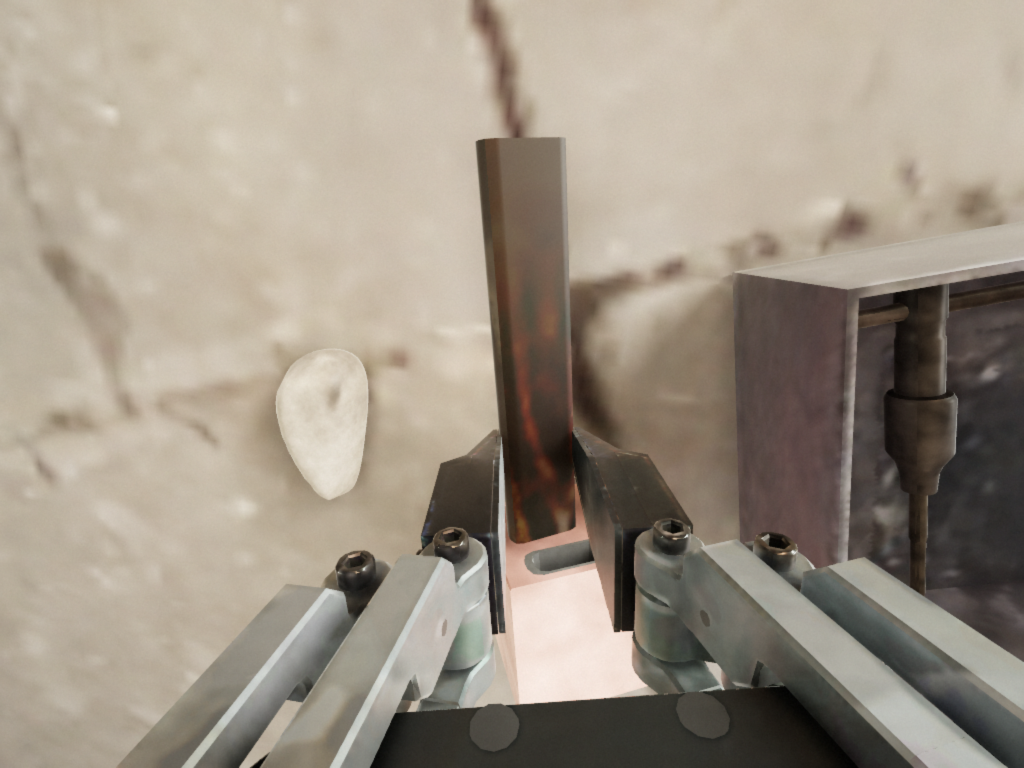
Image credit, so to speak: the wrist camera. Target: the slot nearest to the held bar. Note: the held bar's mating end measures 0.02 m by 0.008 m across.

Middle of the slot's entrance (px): [569, 555]
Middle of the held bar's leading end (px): [542, 528]
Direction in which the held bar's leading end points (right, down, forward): [0.06, 0.94, 0.34]
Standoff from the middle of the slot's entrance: 4.5 mm
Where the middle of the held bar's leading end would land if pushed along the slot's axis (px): [542, 542]
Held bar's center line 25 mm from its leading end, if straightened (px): [537, 448]
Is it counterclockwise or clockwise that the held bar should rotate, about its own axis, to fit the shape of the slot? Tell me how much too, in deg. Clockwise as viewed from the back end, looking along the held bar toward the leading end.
5 deg clockwise
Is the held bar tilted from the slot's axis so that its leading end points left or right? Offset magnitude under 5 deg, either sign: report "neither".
neither
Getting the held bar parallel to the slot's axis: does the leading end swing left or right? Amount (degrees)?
0 deg
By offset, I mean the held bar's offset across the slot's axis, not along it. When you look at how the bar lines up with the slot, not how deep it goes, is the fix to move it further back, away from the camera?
No
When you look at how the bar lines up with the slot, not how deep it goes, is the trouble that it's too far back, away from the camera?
Yes
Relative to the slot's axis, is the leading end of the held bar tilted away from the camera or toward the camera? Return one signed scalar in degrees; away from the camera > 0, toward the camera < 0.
3
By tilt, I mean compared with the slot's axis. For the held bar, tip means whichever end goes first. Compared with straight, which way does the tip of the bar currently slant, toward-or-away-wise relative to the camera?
Away from the camera
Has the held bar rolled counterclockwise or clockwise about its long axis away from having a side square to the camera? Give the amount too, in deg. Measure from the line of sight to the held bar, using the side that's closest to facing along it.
21 deg counterclockwise
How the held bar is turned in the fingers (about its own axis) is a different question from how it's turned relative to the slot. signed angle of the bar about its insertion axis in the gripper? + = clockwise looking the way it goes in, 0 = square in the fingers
-19°
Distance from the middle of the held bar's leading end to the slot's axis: 9.7 mm
